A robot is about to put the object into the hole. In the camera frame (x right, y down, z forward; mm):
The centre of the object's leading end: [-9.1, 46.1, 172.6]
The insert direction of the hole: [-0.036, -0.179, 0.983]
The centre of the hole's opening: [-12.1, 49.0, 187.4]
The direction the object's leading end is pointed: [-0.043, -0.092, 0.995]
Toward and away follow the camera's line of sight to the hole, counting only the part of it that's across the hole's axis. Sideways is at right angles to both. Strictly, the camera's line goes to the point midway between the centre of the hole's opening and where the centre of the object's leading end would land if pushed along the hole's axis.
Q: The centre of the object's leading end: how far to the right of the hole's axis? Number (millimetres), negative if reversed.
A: 2.2
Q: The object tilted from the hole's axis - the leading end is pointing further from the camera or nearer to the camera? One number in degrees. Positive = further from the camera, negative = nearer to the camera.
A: 5
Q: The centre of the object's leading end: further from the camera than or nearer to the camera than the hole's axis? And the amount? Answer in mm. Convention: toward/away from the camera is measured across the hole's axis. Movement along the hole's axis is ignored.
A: 5.7 mm nearer
